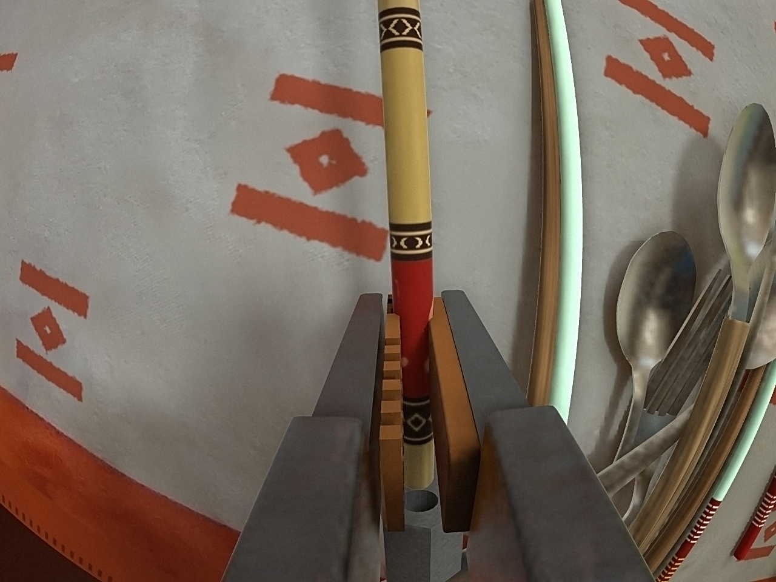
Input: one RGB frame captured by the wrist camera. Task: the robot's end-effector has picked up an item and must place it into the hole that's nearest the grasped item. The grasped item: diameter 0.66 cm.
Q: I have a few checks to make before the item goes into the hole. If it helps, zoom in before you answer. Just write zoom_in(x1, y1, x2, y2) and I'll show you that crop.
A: zoom_in(290, 332, 540, 582)
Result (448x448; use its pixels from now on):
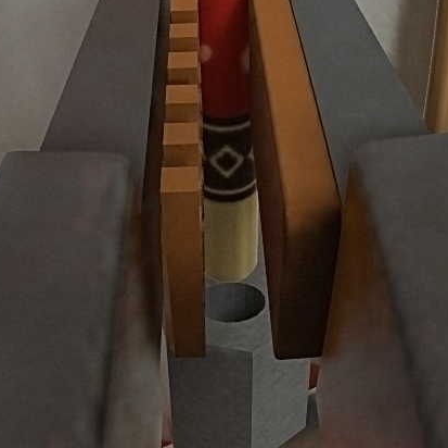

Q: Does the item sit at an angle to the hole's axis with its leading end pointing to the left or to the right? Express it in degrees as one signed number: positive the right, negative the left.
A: 0

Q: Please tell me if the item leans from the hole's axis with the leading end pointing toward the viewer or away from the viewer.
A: Away

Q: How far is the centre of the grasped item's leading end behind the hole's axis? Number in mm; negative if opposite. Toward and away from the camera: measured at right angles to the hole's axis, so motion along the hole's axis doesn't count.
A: -3
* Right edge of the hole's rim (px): (265, 300)
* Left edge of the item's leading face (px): (198, 266)
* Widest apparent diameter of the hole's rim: 68 px
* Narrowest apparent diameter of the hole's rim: 40 px
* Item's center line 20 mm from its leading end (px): (225, 124)
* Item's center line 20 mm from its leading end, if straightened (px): (224, 107)
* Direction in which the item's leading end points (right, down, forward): [0.05, 0.95, 0.30]
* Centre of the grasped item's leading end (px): (227, 266)
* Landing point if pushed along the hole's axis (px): (228, 317)
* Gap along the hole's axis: 8 mm
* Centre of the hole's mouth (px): (231, 301)
